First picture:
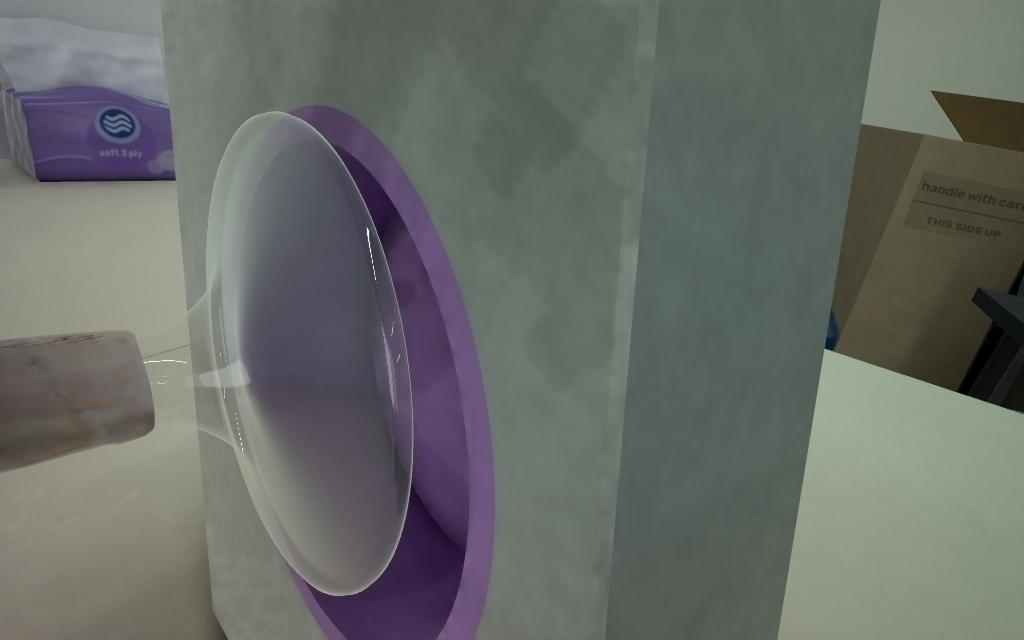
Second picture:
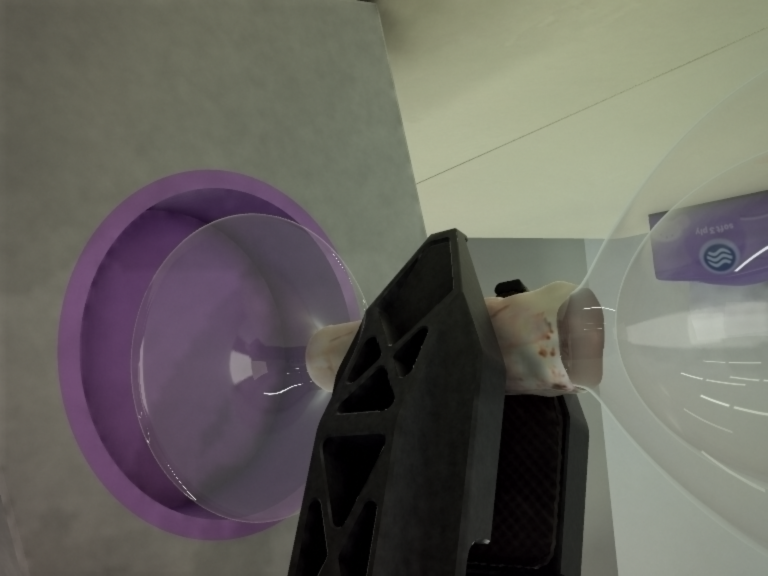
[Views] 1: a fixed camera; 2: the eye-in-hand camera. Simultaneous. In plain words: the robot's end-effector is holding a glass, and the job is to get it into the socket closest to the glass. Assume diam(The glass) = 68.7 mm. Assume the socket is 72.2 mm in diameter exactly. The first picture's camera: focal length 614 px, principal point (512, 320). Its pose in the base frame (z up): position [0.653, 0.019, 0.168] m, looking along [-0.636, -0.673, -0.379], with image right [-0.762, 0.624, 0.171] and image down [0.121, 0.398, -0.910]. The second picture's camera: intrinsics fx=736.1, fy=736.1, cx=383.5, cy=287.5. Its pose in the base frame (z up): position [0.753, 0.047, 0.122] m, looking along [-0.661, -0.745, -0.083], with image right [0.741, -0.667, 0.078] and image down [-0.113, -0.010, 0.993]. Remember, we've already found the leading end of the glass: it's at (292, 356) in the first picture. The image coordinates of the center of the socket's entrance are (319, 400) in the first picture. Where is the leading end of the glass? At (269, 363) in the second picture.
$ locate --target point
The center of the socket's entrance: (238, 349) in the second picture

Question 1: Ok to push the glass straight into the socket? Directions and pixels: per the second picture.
No. Move the glass 3.8 mm toward the top of the picture and 7.3 mm toward the viewer. Then guide it straight in.
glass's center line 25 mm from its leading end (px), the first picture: (89, 390)
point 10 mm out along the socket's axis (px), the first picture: (247, 415)
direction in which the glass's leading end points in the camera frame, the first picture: [0.76, -0.13, 0.64]
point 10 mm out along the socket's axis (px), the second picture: (267, 346)
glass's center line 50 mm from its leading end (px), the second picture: (443, 350)
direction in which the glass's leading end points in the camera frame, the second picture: [-0.74, 0.12, 0.67]
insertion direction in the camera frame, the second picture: [-0.74, 0.11, 0.66]
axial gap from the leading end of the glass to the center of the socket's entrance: 1.3 mm
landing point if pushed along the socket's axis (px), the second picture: (265, 364)
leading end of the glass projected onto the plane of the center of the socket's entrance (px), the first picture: (300, 355)
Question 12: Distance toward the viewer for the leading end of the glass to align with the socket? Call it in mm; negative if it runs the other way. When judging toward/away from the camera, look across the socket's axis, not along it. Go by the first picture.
4.2
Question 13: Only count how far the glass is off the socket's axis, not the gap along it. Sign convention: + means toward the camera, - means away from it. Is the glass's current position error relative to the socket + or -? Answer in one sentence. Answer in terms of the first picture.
The error is -.
